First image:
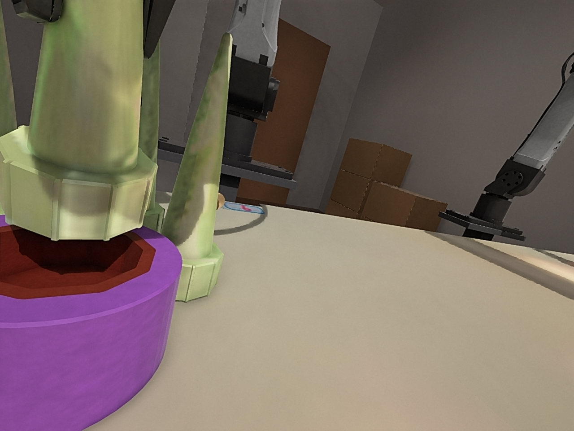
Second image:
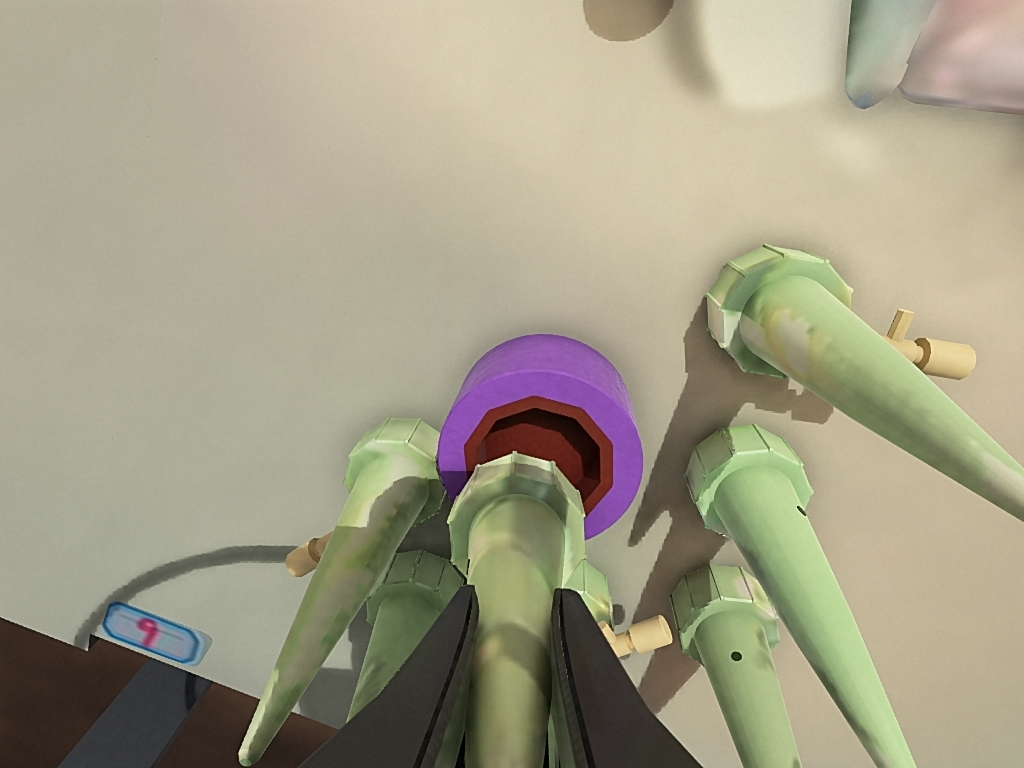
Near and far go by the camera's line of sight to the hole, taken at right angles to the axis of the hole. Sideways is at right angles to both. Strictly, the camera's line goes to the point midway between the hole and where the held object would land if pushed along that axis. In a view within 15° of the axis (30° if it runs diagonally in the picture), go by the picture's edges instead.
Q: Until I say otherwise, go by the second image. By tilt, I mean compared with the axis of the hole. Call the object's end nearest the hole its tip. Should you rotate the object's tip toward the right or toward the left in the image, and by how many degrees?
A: Toward the right, 2°

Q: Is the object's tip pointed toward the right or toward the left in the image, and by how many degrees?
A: Toward the left, 2°

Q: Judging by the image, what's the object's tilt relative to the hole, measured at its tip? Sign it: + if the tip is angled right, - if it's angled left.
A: -2°

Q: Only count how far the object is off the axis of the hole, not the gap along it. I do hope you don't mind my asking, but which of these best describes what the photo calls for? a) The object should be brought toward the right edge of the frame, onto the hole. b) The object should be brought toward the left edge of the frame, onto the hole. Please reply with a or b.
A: a

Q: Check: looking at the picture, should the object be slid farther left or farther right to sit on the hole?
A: Farther right

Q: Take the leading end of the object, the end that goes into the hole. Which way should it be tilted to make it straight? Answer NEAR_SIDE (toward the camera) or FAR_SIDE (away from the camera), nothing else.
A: NEAR_SIDE

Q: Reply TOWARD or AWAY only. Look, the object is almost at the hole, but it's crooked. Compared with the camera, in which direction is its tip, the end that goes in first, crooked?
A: AWAY

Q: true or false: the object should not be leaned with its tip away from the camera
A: true

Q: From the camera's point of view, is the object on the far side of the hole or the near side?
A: The far side

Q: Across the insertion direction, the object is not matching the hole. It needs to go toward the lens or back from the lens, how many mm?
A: Toward the lens, 8.9 mm.
